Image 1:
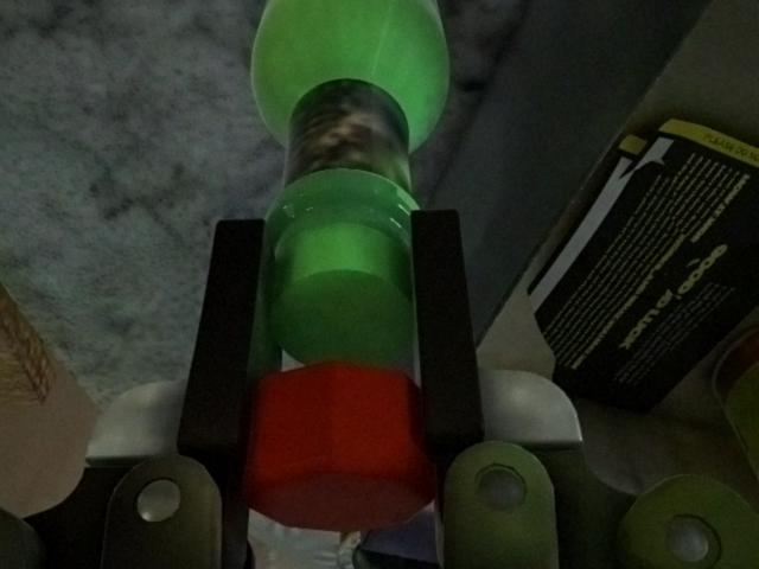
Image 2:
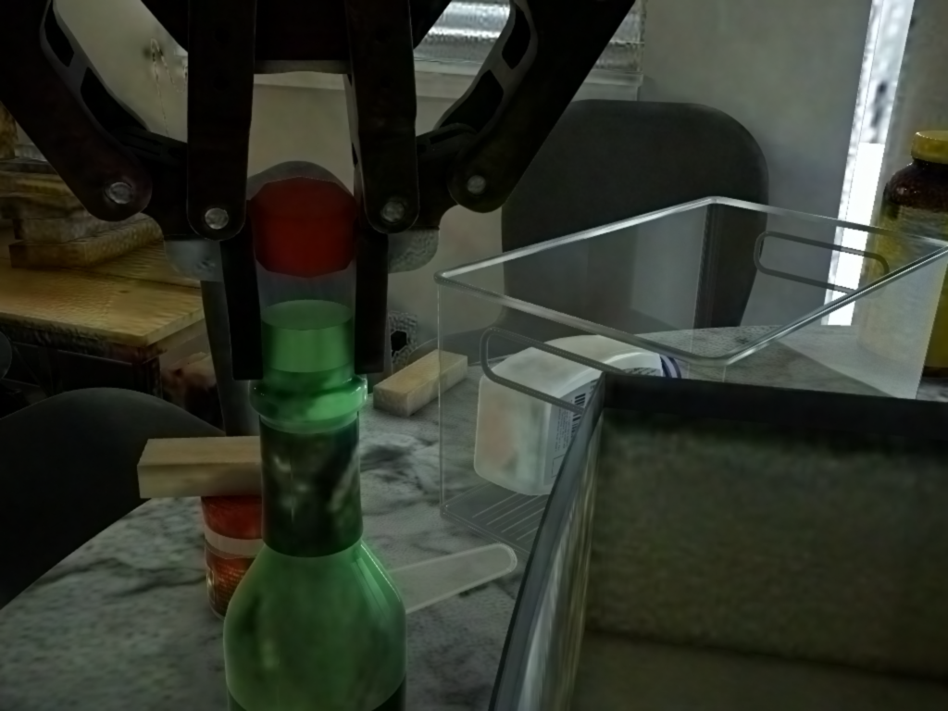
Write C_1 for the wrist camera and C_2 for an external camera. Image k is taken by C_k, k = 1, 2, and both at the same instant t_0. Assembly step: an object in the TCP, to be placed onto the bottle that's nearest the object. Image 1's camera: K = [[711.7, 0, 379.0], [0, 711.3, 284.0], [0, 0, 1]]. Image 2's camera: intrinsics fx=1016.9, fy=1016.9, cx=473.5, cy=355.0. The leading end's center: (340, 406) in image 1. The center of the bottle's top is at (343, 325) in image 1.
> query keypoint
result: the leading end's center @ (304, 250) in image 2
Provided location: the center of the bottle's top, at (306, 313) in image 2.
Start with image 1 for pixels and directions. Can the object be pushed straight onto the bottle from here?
No. Swing the object's tail end 14° toward the viewer, pivoting on its leading end. Then guide it straight on.
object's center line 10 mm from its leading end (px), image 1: (339, 478)
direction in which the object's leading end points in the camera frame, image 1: [-0.02, -0.80, 0.59]
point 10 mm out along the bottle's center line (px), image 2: (305, 273)
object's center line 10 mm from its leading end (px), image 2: (303, 211)
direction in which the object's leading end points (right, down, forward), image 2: [-0.07, 0.82, 0.57]
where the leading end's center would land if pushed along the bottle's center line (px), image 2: (306, 314)
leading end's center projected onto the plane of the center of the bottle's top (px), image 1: (343, 326)
